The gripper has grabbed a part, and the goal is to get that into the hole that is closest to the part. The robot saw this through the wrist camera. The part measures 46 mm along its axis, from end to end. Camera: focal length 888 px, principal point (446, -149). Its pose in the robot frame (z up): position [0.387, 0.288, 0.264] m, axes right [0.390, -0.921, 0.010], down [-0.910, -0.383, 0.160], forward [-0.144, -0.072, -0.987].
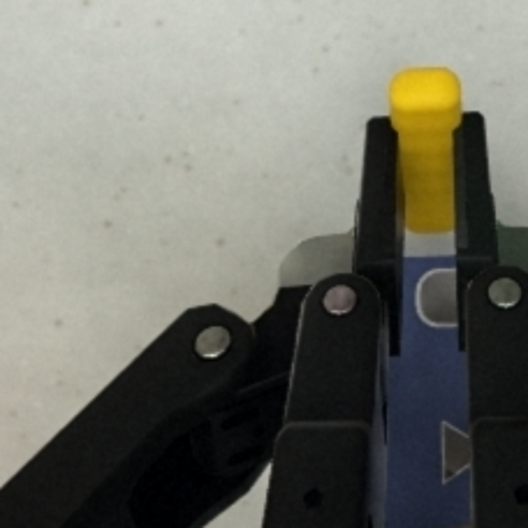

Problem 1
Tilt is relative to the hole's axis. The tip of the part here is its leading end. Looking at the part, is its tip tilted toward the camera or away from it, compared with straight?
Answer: toward
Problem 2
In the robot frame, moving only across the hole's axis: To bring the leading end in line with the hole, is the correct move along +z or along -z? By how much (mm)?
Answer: 3.6 mm -z
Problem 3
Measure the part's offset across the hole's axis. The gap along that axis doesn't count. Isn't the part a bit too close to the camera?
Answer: Yes
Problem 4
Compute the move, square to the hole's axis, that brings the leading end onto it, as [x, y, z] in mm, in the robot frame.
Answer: [3.6, -3.3, -3.6]
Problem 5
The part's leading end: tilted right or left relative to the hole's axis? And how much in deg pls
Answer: 0°
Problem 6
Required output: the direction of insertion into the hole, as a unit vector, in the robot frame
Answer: [-0.80, -0.36, -0.48]
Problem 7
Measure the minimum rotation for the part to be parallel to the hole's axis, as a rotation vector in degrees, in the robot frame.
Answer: [1, -2, 0]
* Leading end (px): (431, 219)
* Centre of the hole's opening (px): (454, 296)
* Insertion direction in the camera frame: [0.01, 0.79, 0.61]
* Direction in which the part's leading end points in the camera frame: [0.02, 0.81, 0.58]
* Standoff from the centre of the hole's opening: 43.0 mm
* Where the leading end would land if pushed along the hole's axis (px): (436, 314)
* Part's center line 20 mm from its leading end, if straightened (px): (429, 166)
